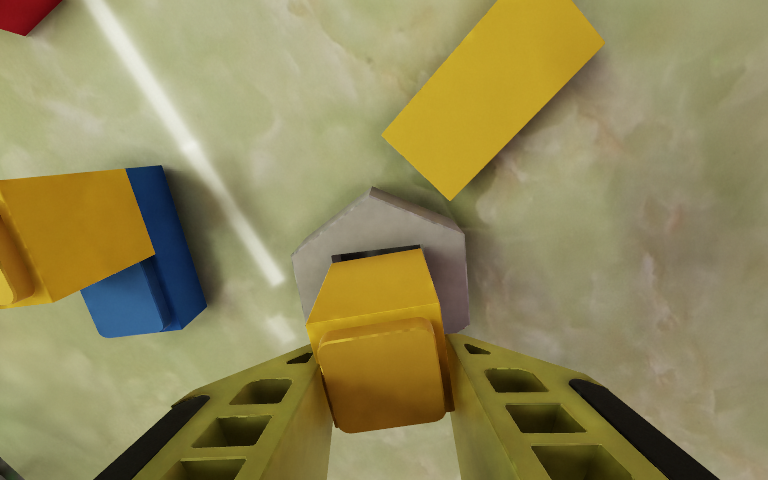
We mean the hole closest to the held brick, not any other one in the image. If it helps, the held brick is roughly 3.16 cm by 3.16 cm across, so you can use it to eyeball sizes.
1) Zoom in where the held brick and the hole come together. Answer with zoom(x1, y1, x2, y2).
zoom(300, 170, 530, 400)
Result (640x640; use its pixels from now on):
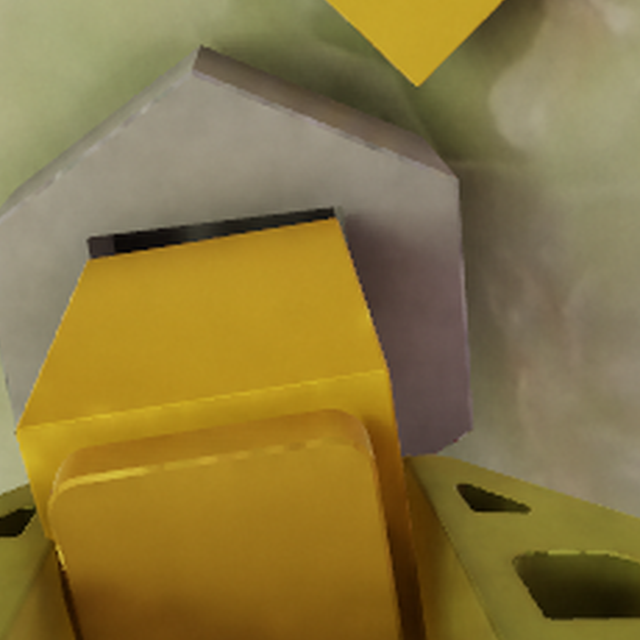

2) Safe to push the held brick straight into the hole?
Not yet. Roll the held brick 3° clockwise, as seen from its rear end. Then push it straight in.

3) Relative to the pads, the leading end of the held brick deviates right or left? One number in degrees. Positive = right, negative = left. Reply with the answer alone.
0

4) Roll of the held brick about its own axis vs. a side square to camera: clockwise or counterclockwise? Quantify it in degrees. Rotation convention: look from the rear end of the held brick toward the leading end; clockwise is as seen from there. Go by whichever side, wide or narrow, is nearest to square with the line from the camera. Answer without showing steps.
counterclockwise, 10°

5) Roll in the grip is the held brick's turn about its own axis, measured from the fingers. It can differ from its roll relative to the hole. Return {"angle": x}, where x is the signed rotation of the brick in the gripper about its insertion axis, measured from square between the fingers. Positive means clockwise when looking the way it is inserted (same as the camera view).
{"angle": -7}

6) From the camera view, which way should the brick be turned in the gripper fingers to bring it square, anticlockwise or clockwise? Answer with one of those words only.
clockwise
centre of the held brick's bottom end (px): (233, 352)
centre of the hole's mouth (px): (231, 339)
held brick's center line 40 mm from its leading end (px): (233, 570)
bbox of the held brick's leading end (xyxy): [85, 216, 372, 475]
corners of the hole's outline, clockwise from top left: (86, 237), (343, 205), (366, 434), (128, 460)
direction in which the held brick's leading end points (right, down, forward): [0.00, -0.30, 0.95]
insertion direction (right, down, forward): [0.01, -0.29, 0.96]

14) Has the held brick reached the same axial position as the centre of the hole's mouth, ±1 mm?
no
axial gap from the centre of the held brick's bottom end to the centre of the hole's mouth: 3 mm
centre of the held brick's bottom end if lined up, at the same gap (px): (230, 350)
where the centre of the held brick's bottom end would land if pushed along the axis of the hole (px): (233, 341)
